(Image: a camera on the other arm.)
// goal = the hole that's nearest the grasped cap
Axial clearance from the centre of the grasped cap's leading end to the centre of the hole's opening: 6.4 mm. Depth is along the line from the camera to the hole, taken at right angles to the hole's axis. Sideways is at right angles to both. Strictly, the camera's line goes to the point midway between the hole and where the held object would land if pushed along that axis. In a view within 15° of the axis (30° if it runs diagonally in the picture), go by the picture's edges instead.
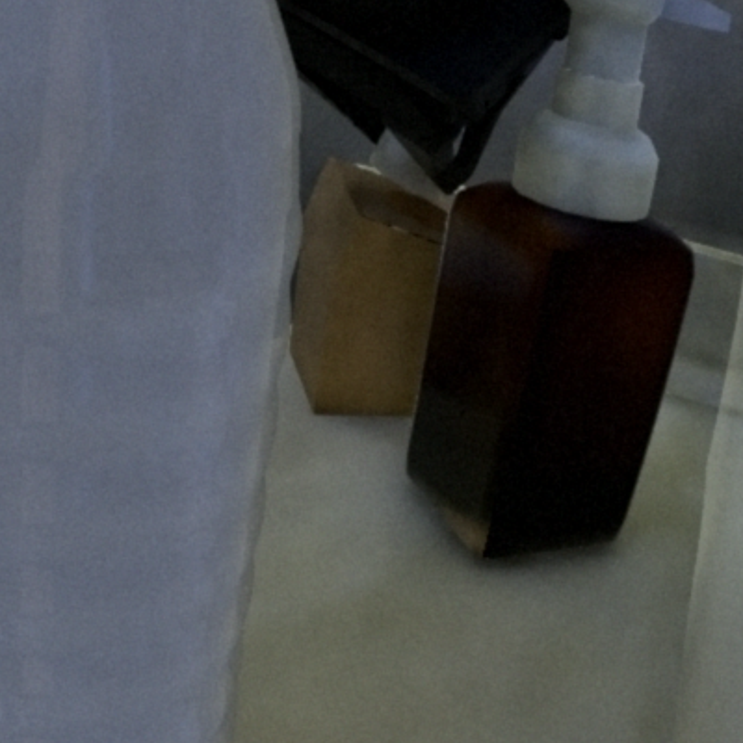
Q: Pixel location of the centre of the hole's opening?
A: [427, 213]
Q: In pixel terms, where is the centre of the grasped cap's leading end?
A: [404, 179]
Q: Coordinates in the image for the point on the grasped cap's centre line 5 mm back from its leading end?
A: [411, 168]
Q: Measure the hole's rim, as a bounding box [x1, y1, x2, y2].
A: [385, 190, 468, 237]
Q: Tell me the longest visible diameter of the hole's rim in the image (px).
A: 93 px
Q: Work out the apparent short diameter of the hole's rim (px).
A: 24 px
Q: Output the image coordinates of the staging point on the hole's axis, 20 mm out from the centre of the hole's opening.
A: [449, 166]
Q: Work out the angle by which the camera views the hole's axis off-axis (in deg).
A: 75°
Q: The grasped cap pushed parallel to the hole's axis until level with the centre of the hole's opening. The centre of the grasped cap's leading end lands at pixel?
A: [397, 194]
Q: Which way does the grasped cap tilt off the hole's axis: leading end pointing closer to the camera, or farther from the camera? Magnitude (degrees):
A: Closer, 4°
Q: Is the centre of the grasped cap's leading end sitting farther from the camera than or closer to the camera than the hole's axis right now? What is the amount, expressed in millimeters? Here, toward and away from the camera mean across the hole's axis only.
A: Hard to tell from this view: somewhere between 1.0 mm closer and 10.0 mm farther. A closer look or another angle would help.
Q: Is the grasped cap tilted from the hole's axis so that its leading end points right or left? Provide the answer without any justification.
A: Left
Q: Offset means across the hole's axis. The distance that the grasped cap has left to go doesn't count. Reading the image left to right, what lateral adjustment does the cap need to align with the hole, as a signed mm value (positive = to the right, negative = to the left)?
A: +12.8 mm
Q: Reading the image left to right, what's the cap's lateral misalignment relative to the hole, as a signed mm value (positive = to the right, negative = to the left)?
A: -12.8 mm
